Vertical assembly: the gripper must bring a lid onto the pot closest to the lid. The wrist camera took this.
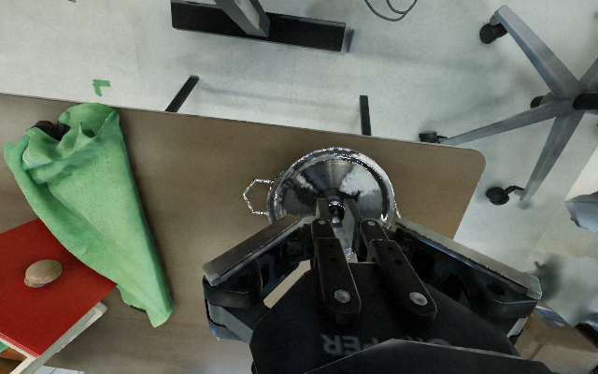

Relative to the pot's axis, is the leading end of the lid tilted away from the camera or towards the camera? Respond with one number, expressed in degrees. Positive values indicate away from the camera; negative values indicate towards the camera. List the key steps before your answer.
If it were straight, the lid would be seen about 27° from end-on
It's seen about 20° from end-on
Its rear end leans 27 - 20 = 7° towards the camera, so its leading end points away from the camera
=> 7
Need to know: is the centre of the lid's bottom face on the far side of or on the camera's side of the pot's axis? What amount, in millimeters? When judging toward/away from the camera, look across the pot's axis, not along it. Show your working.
Leading end at (333, 207), pot at (321, 210)
Gap along the axis ≈ 10.0 mm
Pushed straight on, it lands at (332, 202)
Its miss has a component of 6.8 px towards the camera
Scale that way ≈ 1.01 px/mm
Offset = 6.8 / 1.01 = 6.7 mm
=> camera's side, 6.7 mm
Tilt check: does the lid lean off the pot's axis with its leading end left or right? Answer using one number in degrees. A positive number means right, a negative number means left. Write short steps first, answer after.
Leading end at (333, 207)
10 mm back along its center line: (334, 211)
If it were straight, that would be at (334, 212)
The difference has a component of 0.4 px right
At about 1.27 px/mm, that's 0.4 / 1.27 = 0.3 mm
Its rear end leans asin(0.3 / 10) = 2° that way, so its leading end points left
=> -2
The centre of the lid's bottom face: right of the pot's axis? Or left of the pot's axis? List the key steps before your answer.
Leading end at (333, 207), pot at (321, 210)
Gap along the axis ≈ 10.0 mm
Pushed straight on, it lands at (332, 202)
Its miss has a component of 11.7 px right
Scale that way ≈ 1.13 px/mm
Offset = 11.7 / 1.13 = 10.4 mm
=> right
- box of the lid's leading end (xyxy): [274, 147, 393, 259]
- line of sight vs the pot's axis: 27°
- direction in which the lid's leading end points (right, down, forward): [0.06, -0.25, 0.97]
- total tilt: 7°
